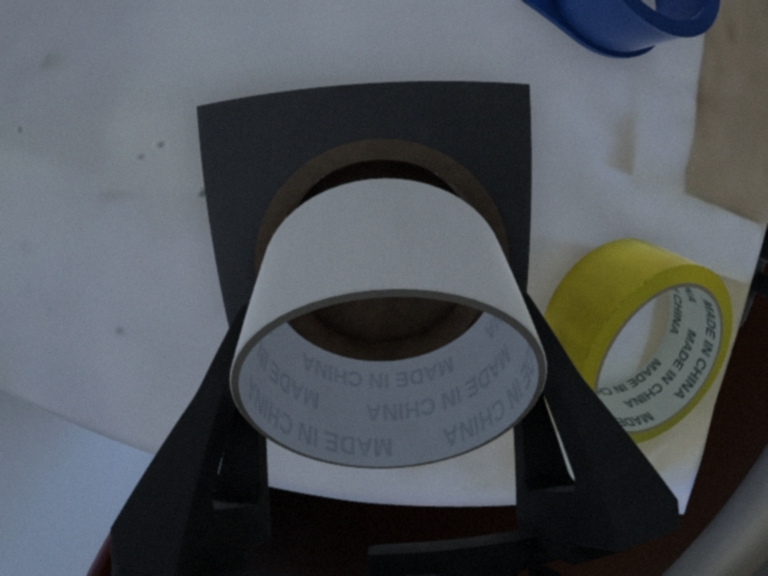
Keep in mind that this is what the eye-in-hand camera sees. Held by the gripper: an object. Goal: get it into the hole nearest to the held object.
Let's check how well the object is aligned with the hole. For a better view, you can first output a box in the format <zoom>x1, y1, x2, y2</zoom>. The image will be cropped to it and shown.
<zoom>160, 116, 620, 576</zoom>
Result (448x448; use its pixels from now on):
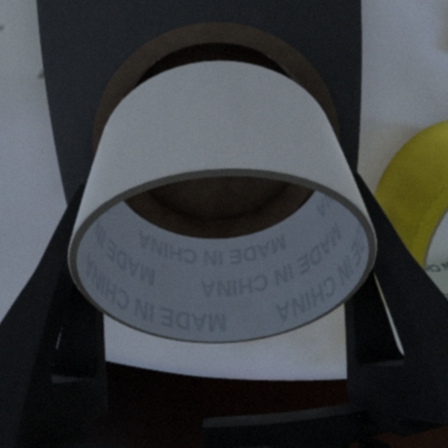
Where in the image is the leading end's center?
(218, 169)
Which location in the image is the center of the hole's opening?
(216, 152)
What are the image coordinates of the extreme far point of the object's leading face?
(223, 242)
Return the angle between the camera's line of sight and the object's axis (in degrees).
41 degrees
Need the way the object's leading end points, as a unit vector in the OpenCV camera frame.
[-0.04, -0.66, 0.75]
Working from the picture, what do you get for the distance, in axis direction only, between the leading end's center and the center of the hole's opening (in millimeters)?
17.2 mm
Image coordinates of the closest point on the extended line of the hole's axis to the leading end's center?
(217, 167)
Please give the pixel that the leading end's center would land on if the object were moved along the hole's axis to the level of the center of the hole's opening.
(216, 153)
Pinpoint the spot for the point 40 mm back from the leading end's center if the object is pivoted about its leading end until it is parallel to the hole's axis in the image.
(222, 226)
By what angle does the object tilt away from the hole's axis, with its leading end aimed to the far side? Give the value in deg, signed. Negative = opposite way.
-21
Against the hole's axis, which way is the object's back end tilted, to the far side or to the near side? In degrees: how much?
far side, 21 degrees
